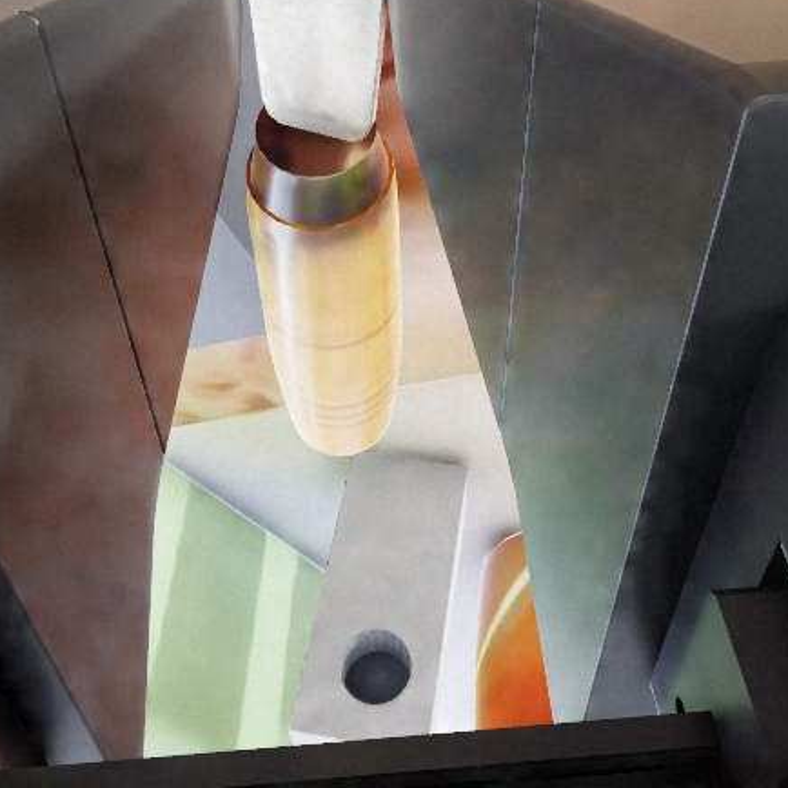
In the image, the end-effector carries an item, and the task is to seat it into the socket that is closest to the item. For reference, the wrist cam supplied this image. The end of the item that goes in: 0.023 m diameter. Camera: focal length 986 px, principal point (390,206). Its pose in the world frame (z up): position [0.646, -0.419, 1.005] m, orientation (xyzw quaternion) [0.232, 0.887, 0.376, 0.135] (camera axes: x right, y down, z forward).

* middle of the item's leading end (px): (342,407)
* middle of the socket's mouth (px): (375,665)
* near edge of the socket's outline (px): (380,704)
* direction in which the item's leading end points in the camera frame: [0.00, 0.55, 0.83]
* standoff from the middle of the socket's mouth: 167.0 mm
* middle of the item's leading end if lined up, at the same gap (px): (341,390)
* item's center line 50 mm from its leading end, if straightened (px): (322,248)
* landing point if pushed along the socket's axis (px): (376,678)
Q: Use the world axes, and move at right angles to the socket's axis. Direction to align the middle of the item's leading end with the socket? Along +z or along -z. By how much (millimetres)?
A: -z, 3.9 mm
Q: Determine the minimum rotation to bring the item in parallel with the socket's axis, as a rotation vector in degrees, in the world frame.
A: [8, -5, 3]
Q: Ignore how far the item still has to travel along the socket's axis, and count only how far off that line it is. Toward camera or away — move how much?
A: 3.9 mm away from the camera.
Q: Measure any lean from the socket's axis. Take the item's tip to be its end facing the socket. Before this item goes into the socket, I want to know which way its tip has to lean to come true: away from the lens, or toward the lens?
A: Toward the lens
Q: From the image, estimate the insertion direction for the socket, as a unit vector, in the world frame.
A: [0.49, 0.87, 0.00]
